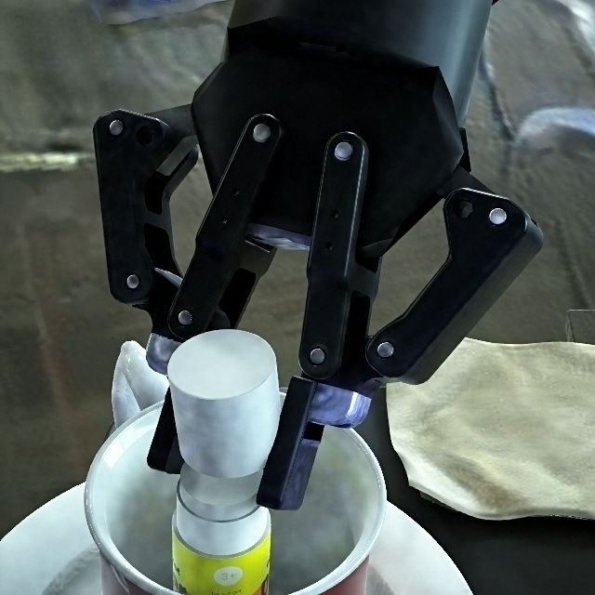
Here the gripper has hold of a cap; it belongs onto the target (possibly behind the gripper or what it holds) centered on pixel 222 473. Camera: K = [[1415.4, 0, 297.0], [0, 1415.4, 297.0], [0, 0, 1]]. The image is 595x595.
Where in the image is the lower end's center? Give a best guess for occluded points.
(231, 441)
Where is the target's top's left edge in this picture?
(179, 473)
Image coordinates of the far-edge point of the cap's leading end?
(232, 405)
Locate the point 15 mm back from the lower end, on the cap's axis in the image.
(226, 402)
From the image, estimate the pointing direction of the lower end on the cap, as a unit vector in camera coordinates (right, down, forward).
[0.07, 0.79, 0.61]
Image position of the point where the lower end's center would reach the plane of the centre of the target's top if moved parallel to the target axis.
(231, 470)
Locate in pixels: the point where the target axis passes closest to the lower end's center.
(222, 444)
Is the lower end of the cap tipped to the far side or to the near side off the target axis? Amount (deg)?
1.2° to the near side
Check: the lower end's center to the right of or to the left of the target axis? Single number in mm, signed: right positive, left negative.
2.7
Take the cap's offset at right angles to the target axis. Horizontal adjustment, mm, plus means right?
-2.7 mm
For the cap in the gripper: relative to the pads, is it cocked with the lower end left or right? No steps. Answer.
right
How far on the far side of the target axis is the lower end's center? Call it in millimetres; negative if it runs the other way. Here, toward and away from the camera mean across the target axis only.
1.4
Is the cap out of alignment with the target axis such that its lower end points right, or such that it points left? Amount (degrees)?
6.2° right
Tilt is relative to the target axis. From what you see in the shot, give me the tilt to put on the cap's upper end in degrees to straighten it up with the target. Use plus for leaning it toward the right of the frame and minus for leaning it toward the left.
6.2°
